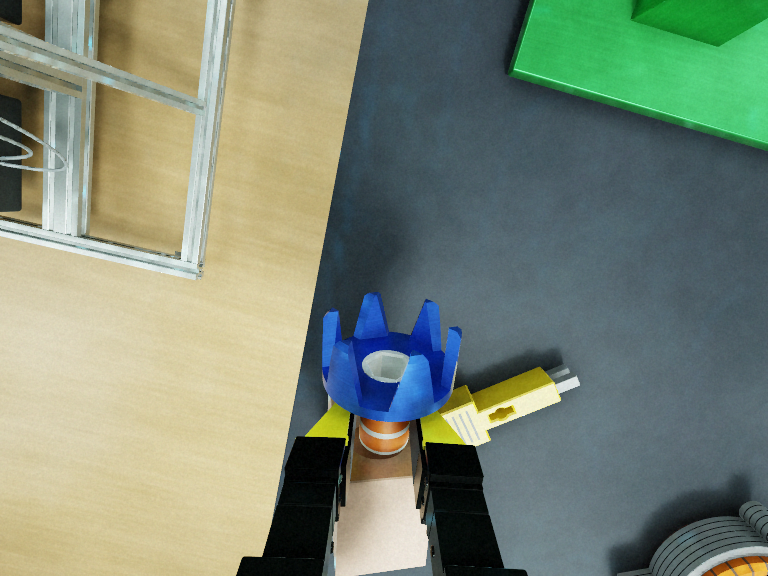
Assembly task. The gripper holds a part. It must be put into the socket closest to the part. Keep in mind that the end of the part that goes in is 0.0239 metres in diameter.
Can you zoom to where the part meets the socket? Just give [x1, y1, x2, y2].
[280, 270, 540, 530]
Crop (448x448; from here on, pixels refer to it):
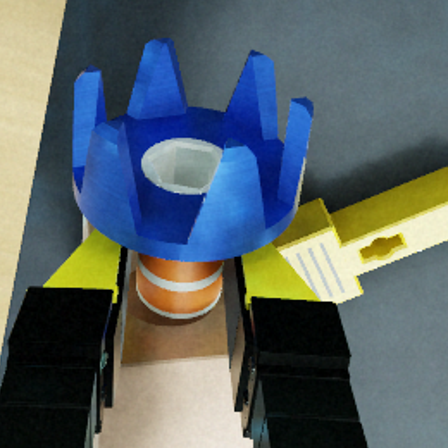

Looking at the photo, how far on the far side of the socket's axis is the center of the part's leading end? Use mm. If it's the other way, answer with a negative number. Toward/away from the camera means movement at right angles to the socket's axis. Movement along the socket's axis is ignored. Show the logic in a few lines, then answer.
Leading end at (178, 284), socket at (167, 292)
Gap along the axis ≈ 4.3 mm
Pushed straight in, it lands at (177, 298)
Its miss has a component of 4.6 px closer to the camera
Scale that way ≈ 2.23 px/mm
Offset = 4.6 / 2.23 = 2.1 mm
So: -2.1

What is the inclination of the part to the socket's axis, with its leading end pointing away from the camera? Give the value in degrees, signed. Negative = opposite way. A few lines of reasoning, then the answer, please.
Leading end at (178, 284)
50 mm back along its center line: (189, 135)
If it were straight, that would be at (190, 119)
The difference has a component of 13.2 px closer to the camera
At about 1.49 px/mm, that's 13.2 / 1.49 = 8.9 mm
Its tail end leans asin(8.9 / 50) = 10° that way, so its leading end points farther from the camera
So: 10

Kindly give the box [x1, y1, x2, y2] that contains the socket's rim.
[118, 263, 216, 326]

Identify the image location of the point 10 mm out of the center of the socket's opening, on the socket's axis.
(169, 262)

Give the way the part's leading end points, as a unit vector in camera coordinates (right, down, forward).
[-0.05, 0.91, 0.41]
